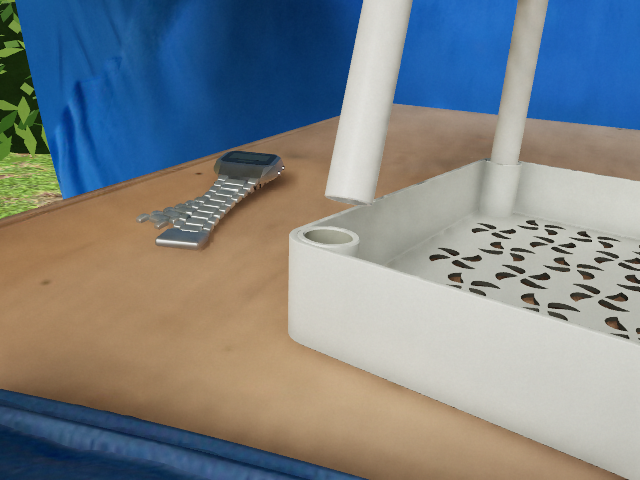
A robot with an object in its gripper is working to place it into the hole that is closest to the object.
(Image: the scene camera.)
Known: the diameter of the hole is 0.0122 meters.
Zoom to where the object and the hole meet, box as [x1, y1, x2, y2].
[270, 70, 490, 290]
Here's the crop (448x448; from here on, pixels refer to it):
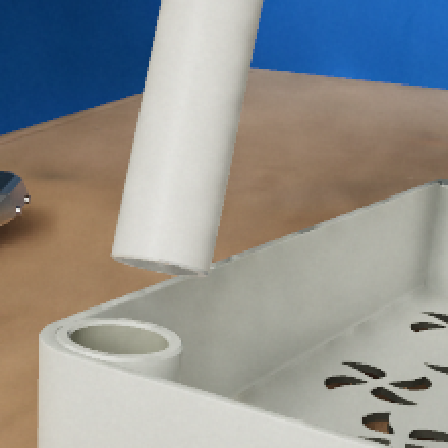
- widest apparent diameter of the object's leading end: 100 px
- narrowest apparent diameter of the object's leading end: 11 px
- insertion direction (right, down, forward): [-0.07, 0.94, 0.33]
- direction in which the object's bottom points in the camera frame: [-0.19, 0.98, -0.04]
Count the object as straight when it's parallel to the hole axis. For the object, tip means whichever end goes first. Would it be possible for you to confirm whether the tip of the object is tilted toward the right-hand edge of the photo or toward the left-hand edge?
It is tilted toward the left-hand edge.
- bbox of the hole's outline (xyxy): [70, 321, 169, 354]
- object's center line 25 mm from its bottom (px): (199, 67)
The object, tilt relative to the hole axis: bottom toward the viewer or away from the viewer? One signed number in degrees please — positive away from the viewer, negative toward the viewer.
-21
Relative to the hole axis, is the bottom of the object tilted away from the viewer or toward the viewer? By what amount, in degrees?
toward, 21 deg
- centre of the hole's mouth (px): (119, 337)
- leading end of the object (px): (159, 267)
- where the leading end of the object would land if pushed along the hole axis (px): (152, 342)
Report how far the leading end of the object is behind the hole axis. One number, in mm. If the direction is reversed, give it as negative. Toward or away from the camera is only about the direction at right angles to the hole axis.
-1
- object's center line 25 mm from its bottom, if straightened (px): (179, 56)
